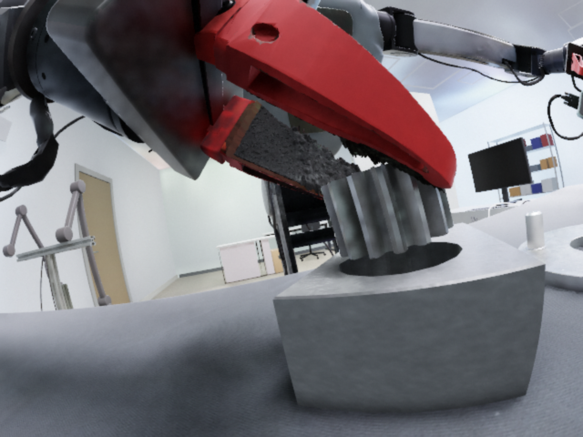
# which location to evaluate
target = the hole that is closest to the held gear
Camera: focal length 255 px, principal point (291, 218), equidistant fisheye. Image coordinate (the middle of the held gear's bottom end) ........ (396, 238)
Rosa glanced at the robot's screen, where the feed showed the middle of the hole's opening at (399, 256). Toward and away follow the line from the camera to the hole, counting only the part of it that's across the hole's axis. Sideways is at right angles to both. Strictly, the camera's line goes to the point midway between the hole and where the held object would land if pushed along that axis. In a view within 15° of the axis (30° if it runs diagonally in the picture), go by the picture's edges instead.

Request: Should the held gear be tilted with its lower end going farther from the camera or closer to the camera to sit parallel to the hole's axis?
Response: Closer
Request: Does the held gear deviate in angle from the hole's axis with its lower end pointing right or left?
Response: Right
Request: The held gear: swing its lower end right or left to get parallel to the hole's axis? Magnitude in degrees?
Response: Left, 5.2°
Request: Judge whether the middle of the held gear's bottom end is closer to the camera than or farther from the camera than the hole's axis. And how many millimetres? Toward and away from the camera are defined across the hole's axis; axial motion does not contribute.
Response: 0 mm
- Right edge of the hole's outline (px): (460, 245)
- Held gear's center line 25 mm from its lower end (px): (377, 171)
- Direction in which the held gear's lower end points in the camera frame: [0.29, 0.96, 0.01]
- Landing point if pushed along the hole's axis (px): (399, 256)
